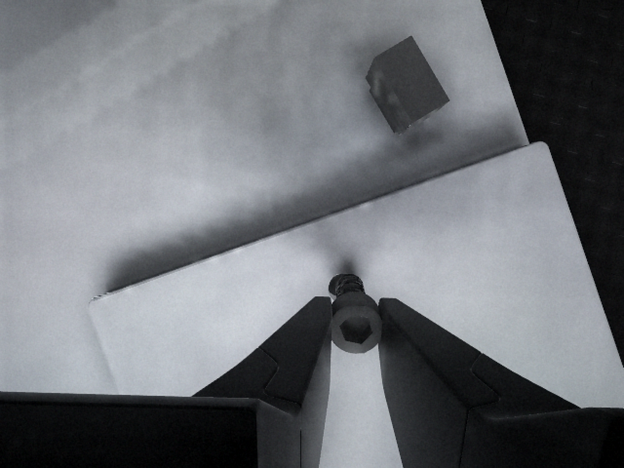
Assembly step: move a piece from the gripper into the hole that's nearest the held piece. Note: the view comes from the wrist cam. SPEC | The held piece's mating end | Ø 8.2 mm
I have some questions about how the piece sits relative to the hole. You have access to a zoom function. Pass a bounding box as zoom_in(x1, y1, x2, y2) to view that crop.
zoom_in(290, 250, 390, 350)
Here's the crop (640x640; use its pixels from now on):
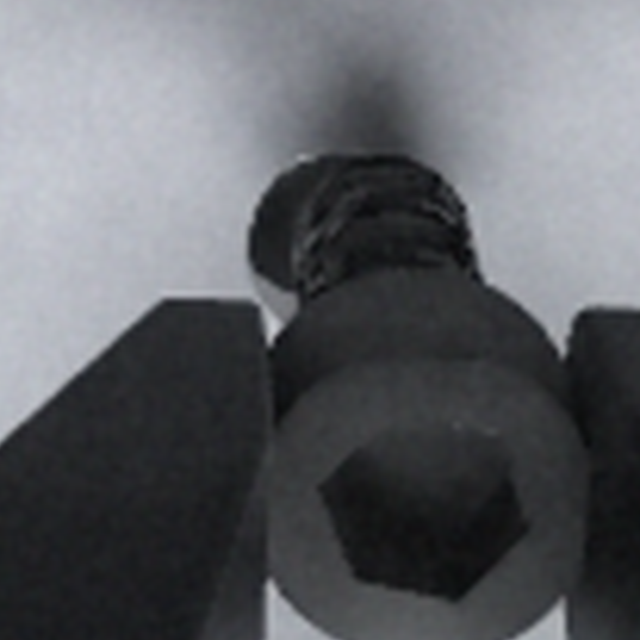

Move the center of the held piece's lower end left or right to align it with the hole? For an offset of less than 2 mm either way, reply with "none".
none

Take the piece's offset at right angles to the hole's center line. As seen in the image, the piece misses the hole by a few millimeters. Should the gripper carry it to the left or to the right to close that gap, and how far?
To the left, 1.3 mm

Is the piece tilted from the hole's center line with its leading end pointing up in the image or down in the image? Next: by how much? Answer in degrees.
Up, 13 deg

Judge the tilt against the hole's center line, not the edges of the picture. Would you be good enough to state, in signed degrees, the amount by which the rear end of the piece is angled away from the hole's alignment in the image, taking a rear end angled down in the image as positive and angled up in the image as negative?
+13°

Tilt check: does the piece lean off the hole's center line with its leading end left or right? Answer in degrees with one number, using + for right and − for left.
3

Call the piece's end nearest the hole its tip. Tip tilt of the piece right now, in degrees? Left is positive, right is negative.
-3°

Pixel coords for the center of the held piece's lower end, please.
[380, 235]

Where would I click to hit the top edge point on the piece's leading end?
[381, 149]

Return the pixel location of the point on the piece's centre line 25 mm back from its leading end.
[419, 470]

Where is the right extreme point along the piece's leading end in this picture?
[470, 236]

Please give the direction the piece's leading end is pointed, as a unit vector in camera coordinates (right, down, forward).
[0.03, -0.23, 0.97]

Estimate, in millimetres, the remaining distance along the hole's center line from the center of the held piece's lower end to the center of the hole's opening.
Can't tell exactly from nearly end-on: probably 0 to 11 mm. A look from the side would help.

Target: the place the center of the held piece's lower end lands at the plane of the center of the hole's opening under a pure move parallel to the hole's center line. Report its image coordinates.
[368, 222]

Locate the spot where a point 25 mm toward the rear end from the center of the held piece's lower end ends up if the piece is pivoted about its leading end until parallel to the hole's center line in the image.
[460, 323]

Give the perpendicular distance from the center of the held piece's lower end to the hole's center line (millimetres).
1.7 mm
